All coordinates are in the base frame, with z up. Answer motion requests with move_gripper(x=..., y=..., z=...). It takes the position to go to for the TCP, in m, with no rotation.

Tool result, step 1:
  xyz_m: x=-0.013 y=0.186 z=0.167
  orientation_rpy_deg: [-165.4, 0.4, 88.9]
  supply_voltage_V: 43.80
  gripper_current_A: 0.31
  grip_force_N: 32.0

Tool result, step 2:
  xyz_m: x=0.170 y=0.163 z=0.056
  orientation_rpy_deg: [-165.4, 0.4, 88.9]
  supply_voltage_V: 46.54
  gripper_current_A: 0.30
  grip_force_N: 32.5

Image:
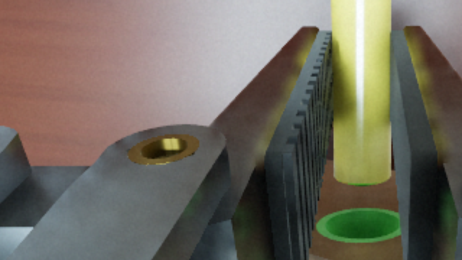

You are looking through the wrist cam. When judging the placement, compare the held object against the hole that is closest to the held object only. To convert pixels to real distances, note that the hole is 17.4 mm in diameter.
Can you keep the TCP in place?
move_gripper(x=0.170, y=0.163, z=0.056)

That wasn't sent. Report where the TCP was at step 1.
x=-0.013 y=0.186 z=0.167

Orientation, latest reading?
[-165.4, 0.4, 88.9]
